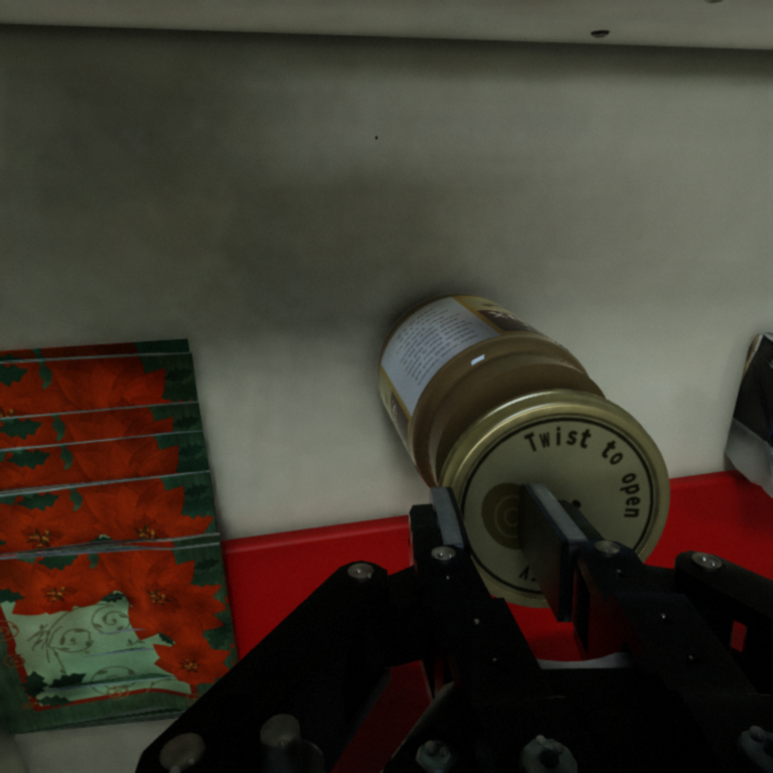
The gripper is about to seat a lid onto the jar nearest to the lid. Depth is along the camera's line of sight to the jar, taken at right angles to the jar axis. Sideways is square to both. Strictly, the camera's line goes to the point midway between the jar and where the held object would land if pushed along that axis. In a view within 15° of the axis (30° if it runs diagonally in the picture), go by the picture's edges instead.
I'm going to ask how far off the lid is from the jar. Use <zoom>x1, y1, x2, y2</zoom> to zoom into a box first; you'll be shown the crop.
<zoom>350, 210, 730, 590</zoom>
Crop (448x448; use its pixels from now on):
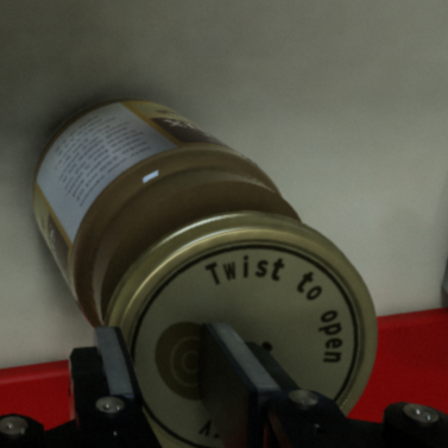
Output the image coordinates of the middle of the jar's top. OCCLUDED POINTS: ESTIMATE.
(207,285)
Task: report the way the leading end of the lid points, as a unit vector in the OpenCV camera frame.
[-0.04, -0.25, 0.97]
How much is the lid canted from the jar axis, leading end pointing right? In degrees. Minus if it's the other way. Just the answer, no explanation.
2
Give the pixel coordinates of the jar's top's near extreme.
(145,212)
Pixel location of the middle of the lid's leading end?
(234,339)
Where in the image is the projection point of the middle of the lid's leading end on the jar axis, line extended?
(237,319)
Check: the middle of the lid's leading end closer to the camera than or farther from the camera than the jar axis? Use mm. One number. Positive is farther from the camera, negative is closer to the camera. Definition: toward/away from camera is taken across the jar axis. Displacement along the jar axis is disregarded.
5
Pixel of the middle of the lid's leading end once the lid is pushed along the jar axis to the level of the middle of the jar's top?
(204,304)
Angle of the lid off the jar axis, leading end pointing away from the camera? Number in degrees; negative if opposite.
14
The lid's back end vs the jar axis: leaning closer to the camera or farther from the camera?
closer
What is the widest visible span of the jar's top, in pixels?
227 px
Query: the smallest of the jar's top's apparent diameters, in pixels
176 px
